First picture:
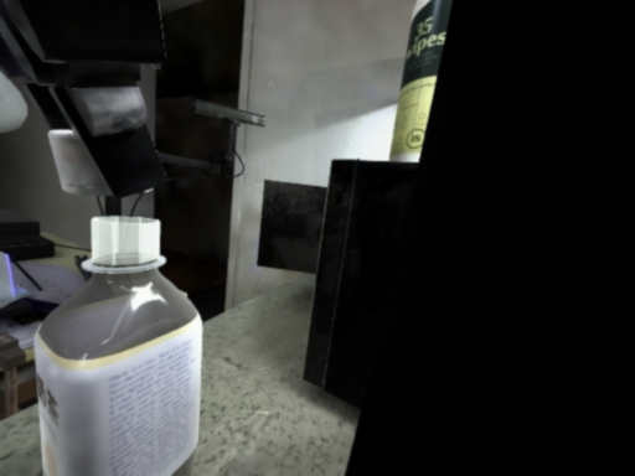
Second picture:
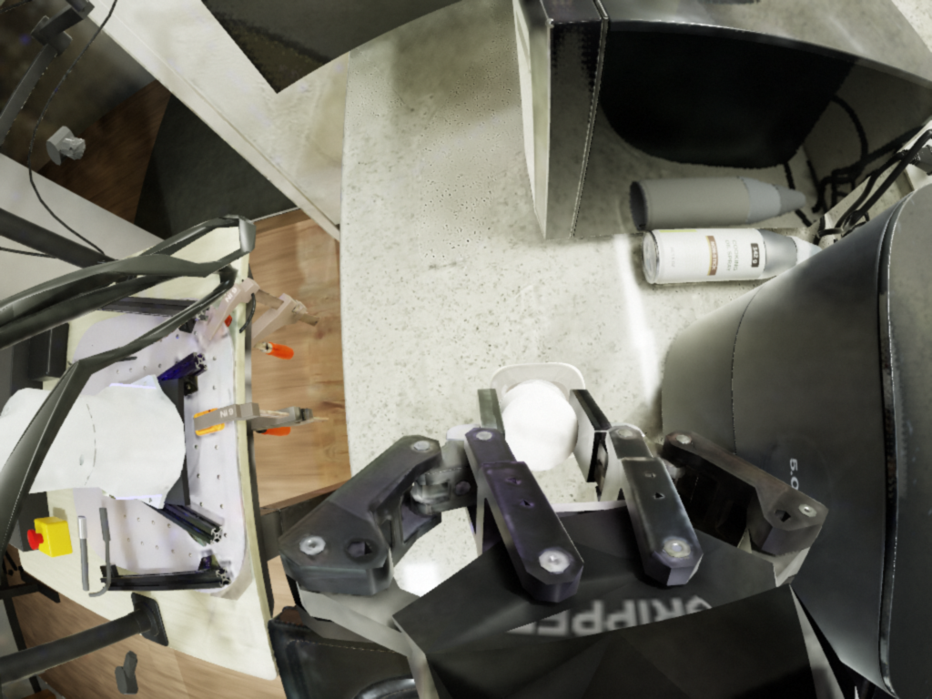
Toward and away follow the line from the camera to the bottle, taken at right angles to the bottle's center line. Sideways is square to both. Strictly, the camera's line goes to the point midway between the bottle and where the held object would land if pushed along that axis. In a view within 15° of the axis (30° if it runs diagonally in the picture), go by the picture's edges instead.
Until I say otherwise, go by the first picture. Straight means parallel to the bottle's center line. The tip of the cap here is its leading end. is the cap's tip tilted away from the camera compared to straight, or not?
yes
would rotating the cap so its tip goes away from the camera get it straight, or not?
no
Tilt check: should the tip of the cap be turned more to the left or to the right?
left
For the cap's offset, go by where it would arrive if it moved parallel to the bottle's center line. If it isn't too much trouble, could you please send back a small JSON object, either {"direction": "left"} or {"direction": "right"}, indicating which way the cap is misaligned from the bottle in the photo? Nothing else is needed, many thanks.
{"direction": "left"}
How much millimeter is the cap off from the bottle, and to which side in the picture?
6 mm to the left
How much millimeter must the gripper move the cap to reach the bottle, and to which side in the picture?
6 mm to the right
